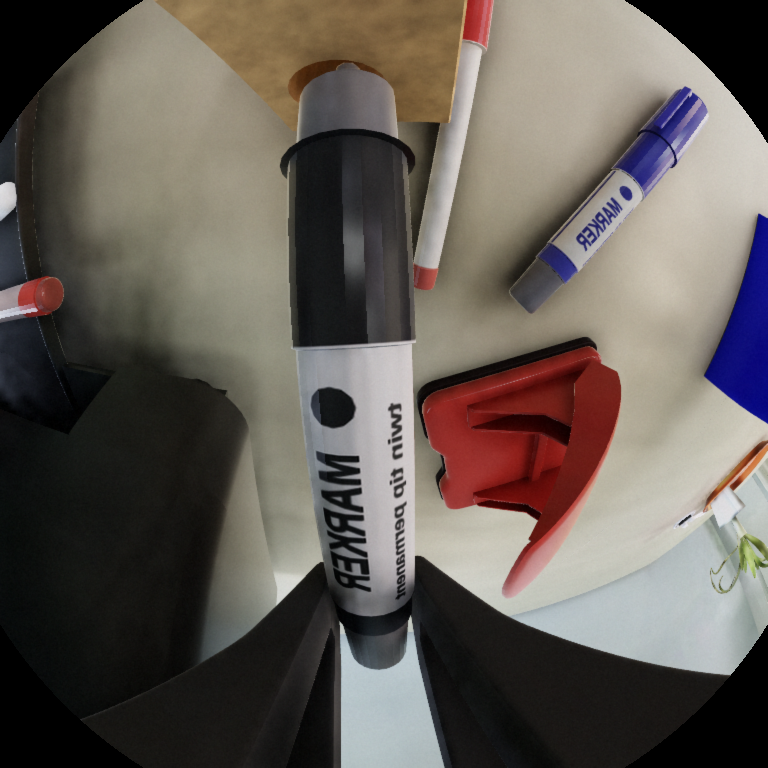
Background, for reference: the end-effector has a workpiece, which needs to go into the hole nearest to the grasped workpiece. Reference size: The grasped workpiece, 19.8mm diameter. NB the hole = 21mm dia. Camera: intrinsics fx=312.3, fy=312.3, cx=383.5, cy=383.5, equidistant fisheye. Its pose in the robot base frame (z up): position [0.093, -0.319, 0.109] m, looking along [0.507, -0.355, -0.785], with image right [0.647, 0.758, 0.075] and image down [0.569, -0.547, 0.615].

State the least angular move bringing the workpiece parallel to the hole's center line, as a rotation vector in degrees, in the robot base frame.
[6, 4, -3]

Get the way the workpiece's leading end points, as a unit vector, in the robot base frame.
[-0.67, 0.57, -0.48]

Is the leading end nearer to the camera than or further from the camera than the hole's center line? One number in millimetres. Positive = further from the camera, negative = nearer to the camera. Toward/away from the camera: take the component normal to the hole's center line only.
-11.4

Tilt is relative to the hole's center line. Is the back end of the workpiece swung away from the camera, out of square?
No

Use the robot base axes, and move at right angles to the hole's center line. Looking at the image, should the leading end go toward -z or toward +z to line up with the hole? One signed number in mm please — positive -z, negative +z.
10.5

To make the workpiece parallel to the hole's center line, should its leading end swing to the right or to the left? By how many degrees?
right, 3 degrees

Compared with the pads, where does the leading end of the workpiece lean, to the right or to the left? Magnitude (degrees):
0 degrees
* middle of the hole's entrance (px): (338,89)
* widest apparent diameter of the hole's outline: 101 px
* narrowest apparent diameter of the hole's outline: 53 px
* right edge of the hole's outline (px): (388,92)
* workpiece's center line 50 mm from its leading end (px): (353,337)
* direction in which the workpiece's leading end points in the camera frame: [-0.04, -0.98, -0.17]
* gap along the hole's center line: 2.5 mm
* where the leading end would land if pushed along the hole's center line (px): (348,57)
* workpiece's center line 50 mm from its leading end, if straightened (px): (333,334)
